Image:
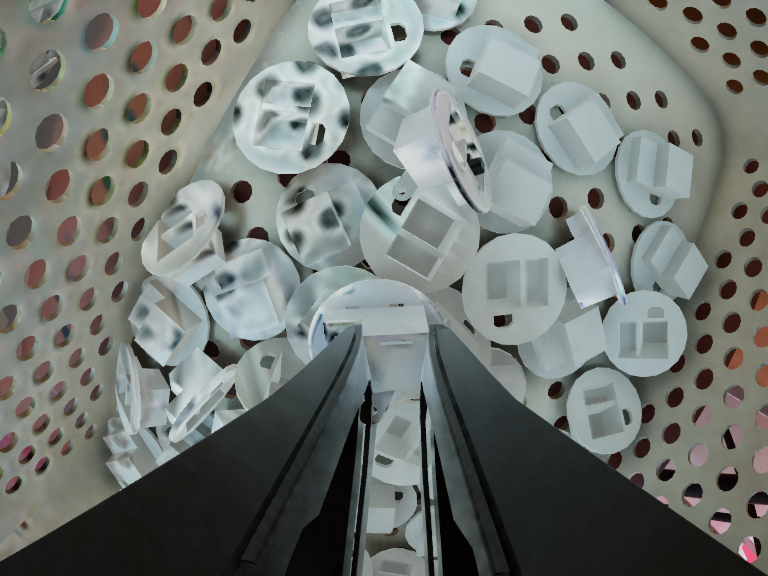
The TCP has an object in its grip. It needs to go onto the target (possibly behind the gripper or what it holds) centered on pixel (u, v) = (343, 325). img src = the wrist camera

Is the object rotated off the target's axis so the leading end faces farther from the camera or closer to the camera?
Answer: Closer
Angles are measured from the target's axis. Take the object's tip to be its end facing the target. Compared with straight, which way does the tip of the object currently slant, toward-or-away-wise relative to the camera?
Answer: Toward the camera
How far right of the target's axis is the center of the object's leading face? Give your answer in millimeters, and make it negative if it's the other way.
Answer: 9
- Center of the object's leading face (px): [377, 341]
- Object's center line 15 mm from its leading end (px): [378, 375]
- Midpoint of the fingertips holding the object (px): [394, 351]
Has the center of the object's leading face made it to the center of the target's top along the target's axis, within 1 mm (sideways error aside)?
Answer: No
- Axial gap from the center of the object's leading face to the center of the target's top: 14 mm
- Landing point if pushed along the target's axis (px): [376, 325]
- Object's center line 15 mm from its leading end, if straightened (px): [378, 364]
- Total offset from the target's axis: 10 mm
